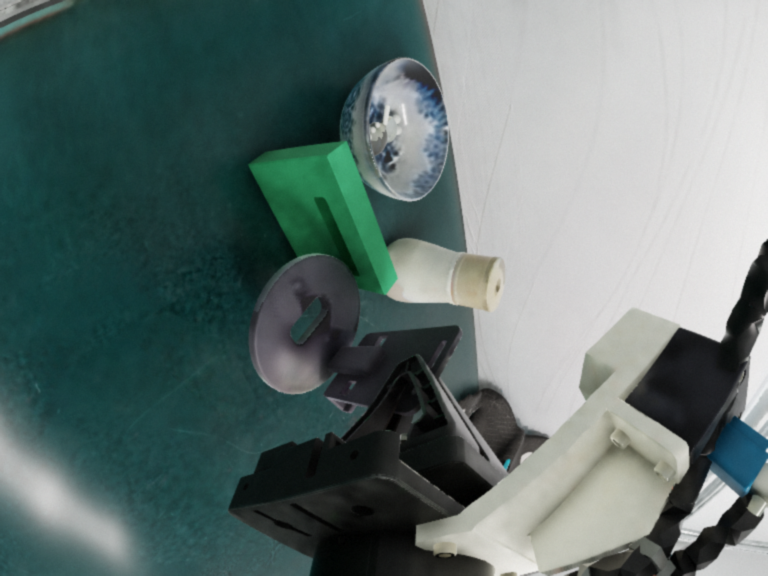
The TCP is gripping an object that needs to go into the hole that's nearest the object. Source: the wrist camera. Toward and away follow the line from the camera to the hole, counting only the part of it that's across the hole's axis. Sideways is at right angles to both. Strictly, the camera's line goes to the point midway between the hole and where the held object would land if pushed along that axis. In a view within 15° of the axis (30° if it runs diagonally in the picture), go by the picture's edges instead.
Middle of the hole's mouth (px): (338, 239)
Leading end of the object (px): (351, 276)
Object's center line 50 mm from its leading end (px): (305, 333)
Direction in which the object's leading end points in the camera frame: [0.51, -0.69, 0.51]
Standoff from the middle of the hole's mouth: 3.9 mm
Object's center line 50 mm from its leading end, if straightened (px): (304, 332)
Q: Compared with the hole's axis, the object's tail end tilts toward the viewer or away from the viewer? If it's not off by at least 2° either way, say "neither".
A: neither
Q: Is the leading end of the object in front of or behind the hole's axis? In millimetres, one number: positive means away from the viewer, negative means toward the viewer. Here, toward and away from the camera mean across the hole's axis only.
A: 16.6
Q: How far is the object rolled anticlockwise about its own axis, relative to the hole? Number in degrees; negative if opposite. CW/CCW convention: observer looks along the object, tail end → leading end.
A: -1
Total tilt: 1°
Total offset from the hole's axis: 27.7 mm
